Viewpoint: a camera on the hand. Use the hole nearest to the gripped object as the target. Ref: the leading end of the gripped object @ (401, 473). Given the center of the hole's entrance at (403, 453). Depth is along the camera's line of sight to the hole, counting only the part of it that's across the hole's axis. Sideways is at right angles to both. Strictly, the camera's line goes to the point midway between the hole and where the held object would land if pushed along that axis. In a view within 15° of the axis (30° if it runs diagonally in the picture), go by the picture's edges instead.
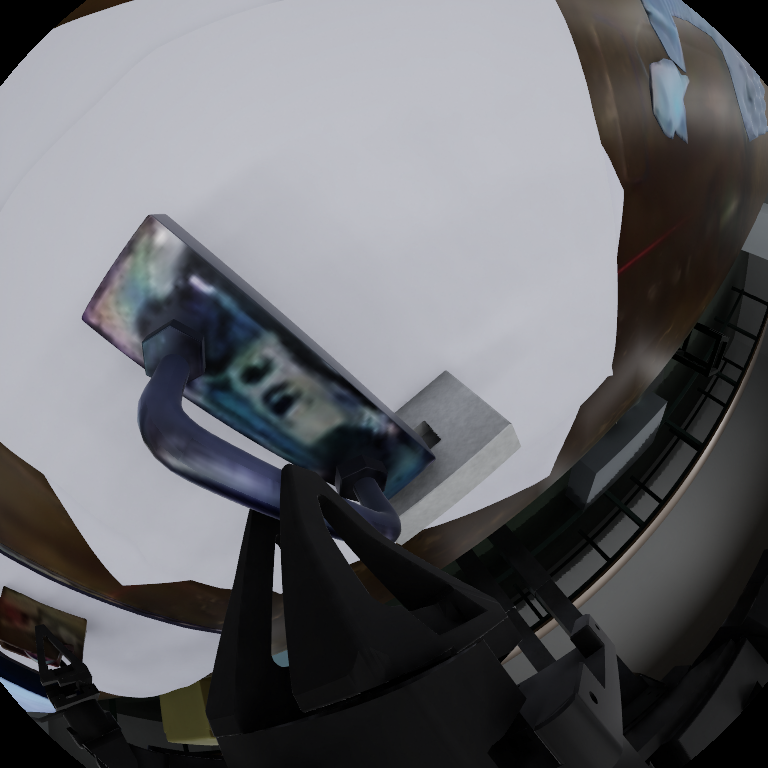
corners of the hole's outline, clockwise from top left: (368, 465), (424, 420), (441, 439), (381, 488)
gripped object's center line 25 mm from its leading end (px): (377, 457)
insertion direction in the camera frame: [0.51, 0.62, 0.60]
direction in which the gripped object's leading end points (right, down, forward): [0.61, 0.54, 0.58]
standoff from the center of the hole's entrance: 5 mm
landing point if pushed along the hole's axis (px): (405, 476)
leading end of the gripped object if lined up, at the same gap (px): (400, 449)
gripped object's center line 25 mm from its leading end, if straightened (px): (381, 454)
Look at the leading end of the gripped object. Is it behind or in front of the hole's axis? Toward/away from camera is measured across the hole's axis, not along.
in front
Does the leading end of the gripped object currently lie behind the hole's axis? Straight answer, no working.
no
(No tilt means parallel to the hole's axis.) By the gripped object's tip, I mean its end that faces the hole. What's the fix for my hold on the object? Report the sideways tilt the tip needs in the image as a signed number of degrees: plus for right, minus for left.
-7°
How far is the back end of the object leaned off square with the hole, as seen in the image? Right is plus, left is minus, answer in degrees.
-7°
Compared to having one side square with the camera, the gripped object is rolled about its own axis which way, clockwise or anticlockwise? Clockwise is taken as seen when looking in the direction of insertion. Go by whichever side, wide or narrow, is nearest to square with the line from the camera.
clockwise
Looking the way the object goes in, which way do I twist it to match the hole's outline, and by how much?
Counterclockwise, 3°
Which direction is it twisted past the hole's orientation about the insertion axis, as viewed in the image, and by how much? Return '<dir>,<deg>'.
clockwise,3
